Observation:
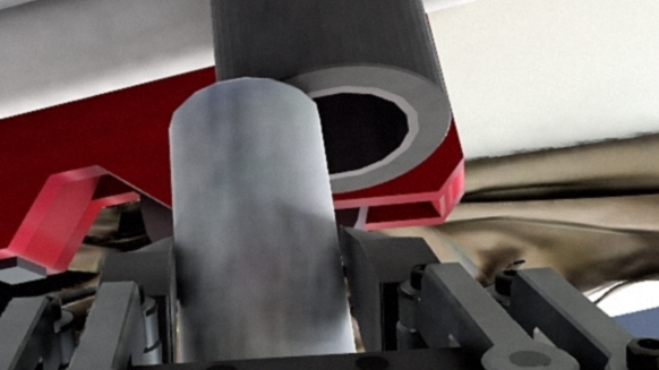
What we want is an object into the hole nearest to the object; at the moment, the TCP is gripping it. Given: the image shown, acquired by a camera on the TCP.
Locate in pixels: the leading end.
(243, 115)
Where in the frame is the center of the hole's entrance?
(336, 135)
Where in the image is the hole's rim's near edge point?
(333, 93)
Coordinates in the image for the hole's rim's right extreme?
(409, 125)
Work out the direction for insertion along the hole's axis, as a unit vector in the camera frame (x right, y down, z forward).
[-0.08, -0.76, 0.64]
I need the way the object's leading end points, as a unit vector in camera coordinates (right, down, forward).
[-0.08, -0.78, 0.62]
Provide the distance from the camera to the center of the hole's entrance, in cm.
26.4 cm
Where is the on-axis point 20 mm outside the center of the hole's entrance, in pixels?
(349, 204)
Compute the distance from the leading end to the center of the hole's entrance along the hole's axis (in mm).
2.3 mm
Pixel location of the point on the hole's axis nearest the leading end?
(338, 143)
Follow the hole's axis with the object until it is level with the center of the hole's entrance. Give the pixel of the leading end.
(242, 108)
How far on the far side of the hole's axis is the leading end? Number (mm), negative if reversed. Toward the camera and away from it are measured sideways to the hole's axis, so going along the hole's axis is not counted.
-17.6
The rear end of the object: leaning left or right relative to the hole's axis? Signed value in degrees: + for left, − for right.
0
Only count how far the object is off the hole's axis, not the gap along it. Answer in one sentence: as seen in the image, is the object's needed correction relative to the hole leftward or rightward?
Its needed correction is rightward.
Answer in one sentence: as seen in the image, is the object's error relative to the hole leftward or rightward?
Its error is leftward.
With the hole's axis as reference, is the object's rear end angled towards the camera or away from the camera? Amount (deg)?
away, 1 degree
